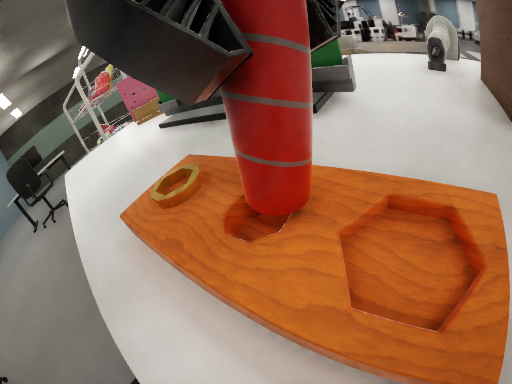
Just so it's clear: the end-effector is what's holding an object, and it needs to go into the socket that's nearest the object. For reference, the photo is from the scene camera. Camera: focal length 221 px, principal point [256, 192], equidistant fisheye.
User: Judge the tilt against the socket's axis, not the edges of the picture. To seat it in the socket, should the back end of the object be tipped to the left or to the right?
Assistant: left
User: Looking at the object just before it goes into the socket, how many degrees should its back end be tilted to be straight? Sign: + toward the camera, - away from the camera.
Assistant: -7.3°
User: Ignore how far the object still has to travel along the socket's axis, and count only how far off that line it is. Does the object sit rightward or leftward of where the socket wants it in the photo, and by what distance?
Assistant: Rightward, 10 mm
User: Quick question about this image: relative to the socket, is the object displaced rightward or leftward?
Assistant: It's displaced rightward.
